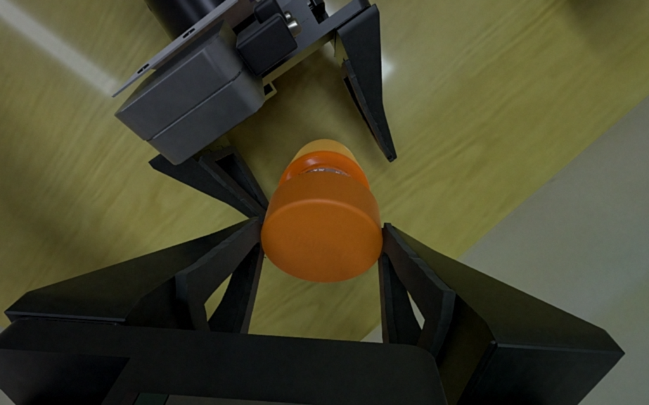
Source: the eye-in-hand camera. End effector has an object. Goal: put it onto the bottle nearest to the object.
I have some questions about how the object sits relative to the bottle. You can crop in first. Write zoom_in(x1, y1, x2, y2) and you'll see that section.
zoom_in(260, 130, 410, 280)
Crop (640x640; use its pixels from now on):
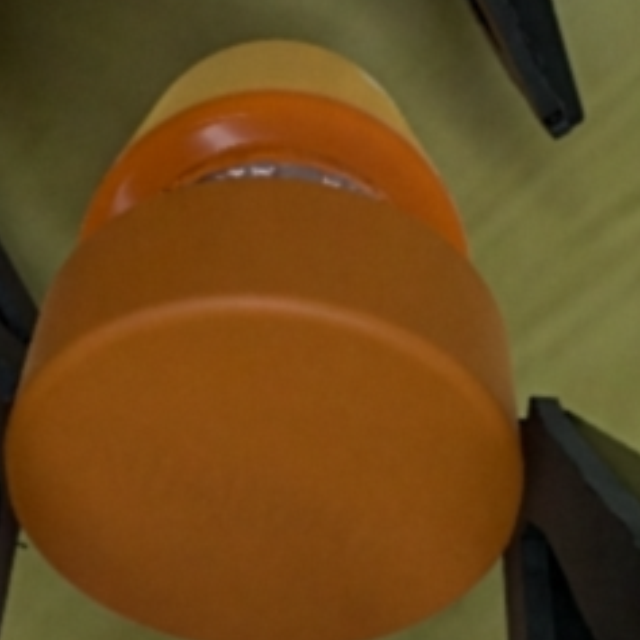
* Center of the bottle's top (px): (269, 339)
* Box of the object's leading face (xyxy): [36, 176, 510, 527]
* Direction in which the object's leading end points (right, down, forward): [0.06, -0.64, 0.77]
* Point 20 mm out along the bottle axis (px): (267, 402)
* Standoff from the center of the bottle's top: 10.5 mm
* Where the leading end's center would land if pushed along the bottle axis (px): (272, 341)
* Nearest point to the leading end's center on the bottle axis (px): (268, 370)
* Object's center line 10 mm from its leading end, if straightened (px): (270, 406)
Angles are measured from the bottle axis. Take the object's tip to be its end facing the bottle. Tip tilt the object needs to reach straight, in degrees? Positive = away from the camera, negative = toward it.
+22.8°
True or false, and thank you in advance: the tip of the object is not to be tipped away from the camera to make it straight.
False
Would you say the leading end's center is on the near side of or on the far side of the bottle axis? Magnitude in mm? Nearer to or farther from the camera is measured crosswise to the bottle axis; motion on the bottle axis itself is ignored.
0.2 mm to the far side
